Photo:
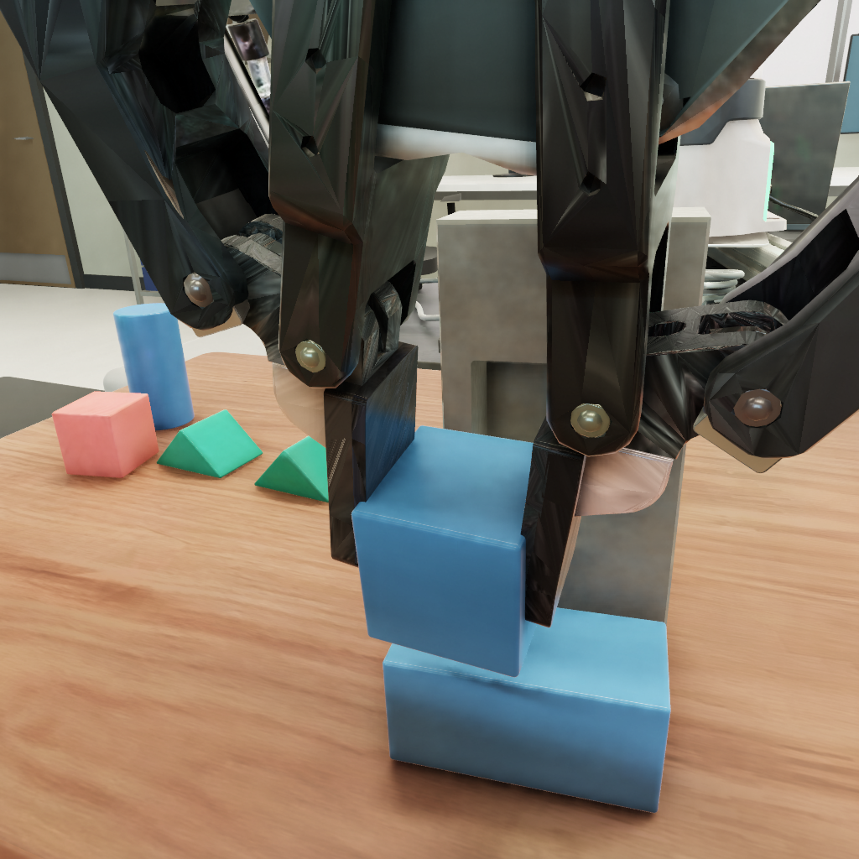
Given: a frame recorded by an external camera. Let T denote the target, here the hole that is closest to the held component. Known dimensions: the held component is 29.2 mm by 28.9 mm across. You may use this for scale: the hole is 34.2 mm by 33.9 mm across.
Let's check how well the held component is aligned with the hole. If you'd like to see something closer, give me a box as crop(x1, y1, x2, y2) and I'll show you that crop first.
crop(250, 300, 650, 700)
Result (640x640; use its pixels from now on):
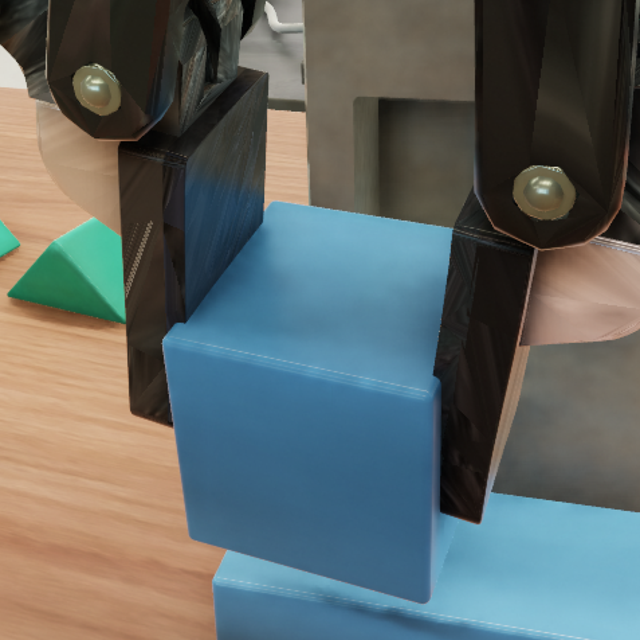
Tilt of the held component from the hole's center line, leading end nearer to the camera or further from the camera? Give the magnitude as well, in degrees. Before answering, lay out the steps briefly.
Leading end at (384, 314)
20 mm back along its center line: (329, 415)
If it were straight, that would be at (346, 397)
The difference has a component of 25.3 px further from the camera
At about 7.51 px/mm, that's 25.3 / 7.51 = 3.4 mm
Its rear end leans asin(3.4 / 20) = 10° that way, so its leading end points nearer to the camera
So: nearer, 10°
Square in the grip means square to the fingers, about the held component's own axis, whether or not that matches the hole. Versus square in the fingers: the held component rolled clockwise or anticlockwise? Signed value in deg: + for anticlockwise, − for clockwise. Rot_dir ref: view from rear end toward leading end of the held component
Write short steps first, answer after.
Across its leading end, its midline runs from (277, 293) to (499, 336)
Square in the fingers, that would run from (277, 284) to (497, 346)
So it's rolled about 6° anticlockwise
So: 6
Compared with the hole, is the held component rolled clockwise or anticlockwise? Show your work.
Across its leading end, its midline runs from (277, 293) to (499, 336)
Matched to the hole, that would run from (278, 296) to (499, 332)
So it's rolled about 2° clockwise
So: clockwise
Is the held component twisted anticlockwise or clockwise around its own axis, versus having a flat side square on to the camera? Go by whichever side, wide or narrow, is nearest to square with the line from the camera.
anticlockwise
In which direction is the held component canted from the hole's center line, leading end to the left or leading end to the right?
right
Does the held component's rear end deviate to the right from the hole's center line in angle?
no
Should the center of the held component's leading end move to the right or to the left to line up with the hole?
right
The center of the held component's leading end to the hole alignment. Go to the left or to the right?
right
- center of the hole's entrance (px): (463, 208)
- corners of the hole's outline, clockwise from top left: (352, 95), (585, 106), (571, 319), (356, 298)
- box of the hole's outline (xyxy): [352, 95, 585, 319]
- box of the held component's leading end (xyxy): [271, 196, 504, 428]
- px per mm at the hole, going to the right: 6.6
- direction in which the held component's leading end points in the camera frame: [0.38, -0.49, 0.79]
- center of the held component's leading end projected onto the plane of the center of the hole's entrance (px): (432, 207)
